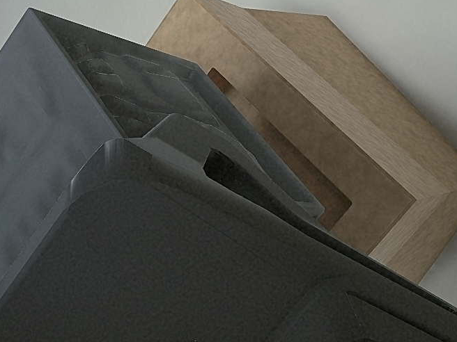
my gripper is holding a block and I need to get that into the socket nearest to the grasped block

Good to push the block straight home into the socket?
No. Tilt the block's rear end 7° down in the image and 4° closer to the camera, pivoting on its leading end. Move the block 8.4 mm farther from the camera. Then guide it straight in.

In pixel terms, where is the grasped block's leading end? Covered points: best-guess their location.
(191, 210)

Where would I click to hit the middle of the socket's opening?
(219, 205)

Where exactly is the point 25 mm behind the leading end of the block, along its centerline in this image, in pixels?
(119, 205)

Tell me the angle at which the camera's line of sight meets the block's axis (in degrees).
39

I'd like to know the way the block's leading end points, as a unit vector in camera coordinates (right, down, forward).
[0.57, 0.20, 0.80]

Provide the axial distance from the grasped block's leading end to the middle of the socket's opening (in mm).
26.6

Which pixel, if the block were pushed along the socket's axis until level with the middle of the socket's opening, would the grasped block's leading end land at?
(244, 202)
